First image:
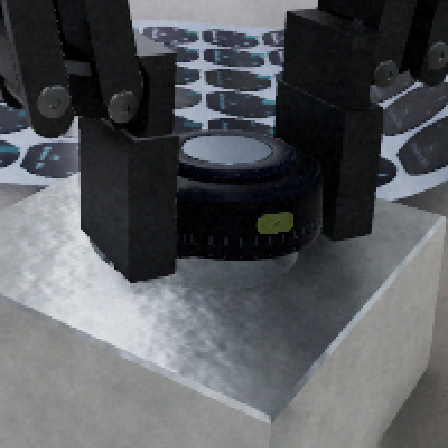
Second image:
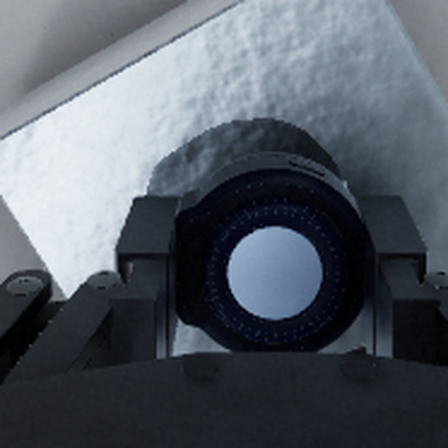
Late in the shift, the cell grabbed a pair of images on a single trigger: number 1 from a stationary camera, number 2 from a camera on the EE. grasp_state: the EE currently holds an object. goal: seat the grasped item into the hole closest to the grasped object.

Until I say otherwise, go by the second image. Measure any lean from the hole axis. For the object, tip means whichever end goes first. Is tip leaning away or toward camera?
away
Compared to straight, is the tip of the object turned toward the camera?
No
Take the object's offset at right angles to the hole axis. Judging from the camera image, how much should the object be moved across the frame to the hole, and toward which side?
2.8 mm toward the left
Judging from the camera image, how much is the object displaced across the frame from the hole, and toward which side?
2.8 mm toward the right
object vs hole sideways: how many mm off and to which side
2.8 mm, right
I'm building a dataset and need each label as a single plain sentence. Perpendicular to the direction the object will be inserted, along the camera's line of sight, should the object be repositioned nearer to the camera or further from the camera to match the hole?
It should be repositioned nearer to the camera.
